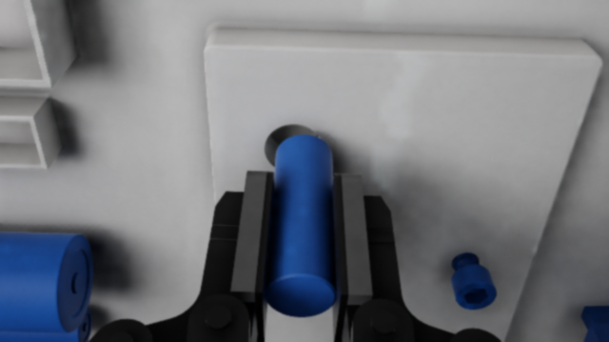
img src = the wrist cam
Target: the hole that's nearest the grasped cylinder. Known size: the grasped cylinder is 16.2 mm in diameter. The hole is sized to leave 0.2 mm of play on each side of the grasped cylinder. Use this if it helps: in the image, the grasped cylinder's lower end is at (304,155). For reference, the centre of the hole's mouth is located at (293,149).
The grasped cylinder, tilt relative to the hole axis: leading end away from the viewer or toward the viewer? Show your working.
If it were straight, the grasped cylinder would be seen about 34° from end-on
It's seen about 40° from end-on
Its back end leans 40 - 34 = 6° away from the viewer, so its leading end points toward the viewer
So: toward
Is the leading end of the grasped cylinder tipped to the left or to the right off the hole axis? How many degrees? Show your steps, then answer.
Leading end at (304,155)
30 mm back along its center line: (302,233)
If it were straight, that would be at (303,223)
The difference has a component of 1.4 px to the left
At about 4.06 px/mm, that's 1.4 / 4.06 = 0.3 mm
Its back end leans asin(0.3 / 30) = 1° that way, so its leading end points to the right
So: 1° right
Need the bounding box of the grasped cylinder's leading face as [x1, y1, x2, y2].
[275, 133, 332, 176]
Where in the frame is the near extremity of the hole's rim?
(294,124)
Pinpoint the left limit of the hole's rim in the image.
(264,149)
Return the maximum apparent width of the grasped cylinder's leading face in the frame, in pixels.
56
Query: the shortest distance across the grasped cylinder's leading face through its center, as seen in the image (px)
43
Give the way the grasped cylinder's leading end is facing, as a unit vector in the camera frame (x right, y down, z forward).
[0.02, -0.67, 0.74]
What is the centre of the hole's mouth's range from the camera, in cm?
16.9 cm
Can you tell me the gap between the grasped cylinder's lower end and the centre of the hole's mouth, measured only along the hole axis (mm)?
3.0
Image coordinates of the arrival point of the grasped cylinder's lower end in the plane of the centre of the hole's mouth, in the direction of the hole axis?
(304,149)
